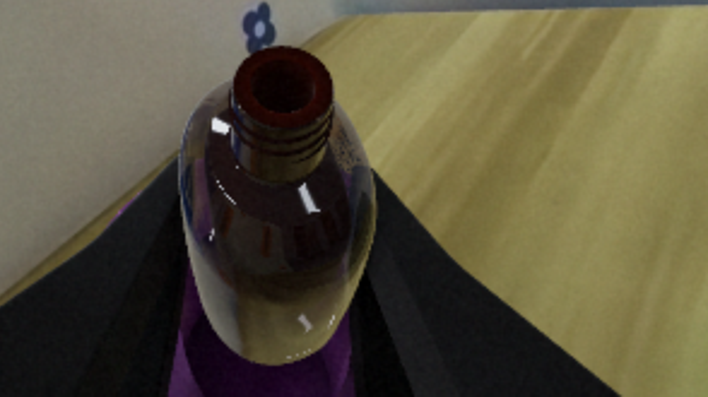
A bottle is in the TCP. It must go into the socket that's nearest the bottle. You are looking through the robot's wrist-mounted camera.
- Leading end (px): (267, 264)
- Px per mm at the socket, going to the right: 5.7
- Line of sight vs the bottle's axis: 22°
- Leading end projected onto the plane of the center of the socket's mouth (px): (265, 287)
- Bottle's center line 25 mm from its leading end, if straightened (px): (277, 181)
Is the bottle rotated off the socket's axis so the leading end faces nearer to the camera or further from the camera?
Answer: Further
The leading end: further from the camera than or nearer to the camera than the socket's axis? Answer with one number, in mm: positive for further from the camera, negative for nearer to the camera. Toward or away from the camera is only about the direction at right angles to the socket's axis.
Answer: 4
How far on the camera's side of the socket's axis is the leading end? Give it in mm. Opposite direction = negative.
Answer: -4
